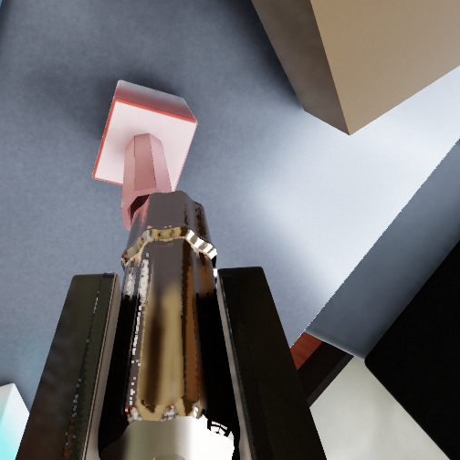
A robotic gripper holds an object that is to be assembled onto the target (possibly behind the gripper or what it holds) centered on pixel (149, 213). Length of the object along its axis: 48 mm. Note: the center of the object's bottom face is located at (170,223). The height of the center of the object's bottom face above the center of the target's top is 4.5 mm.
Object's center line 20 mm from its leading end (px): (170,284)
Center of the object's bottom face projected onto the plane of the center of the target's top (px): (168,213)

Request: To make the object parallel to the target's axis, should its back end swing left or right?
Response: Right

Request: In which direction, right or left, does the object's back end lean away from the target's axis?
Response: Left

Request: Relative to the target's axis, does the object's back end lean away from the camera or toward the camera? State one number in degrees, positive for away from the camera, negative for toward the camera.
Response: 1

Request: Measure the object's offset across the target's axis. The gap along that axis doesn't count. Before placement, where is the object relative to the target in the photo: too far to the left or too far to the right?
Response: It's too far to the right.

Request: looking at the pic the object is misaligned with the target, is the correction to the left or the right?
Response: to the left
